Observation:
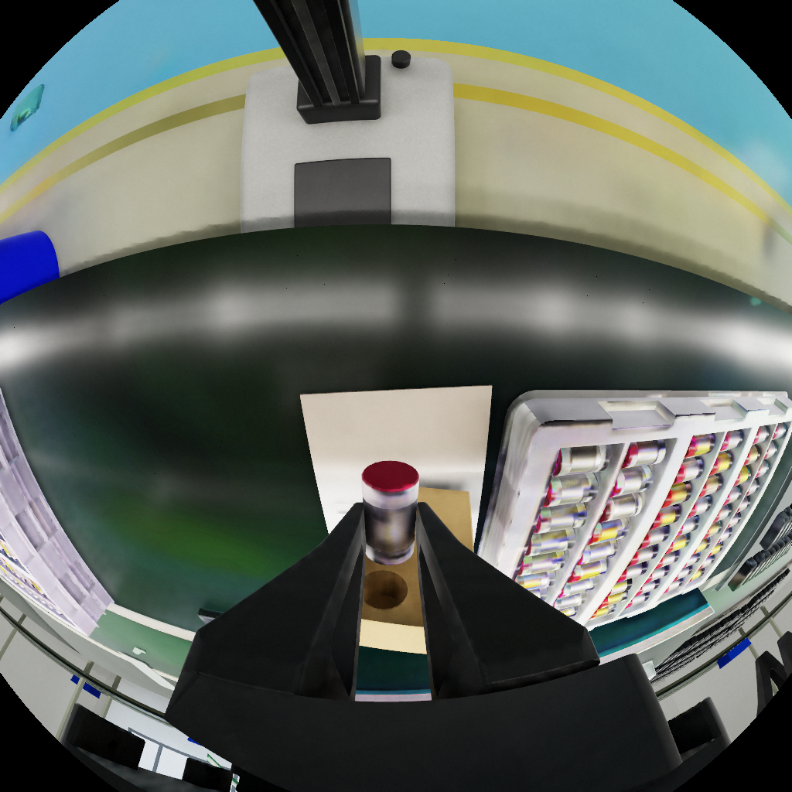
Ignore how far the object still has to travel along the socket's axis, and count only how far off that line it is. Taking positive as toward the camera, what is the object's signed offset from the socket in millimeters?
-7.6 mm

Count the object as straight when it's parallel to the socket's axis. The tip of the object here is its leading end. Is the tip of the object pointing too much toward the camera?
Yes

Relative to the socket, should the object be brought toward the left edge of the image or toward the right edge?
It should be brought toward the left edge.

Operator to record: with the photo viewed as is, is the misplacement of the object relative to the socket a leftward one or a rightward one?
Rightward

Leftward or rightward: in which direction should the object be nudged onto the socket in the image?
Leftward
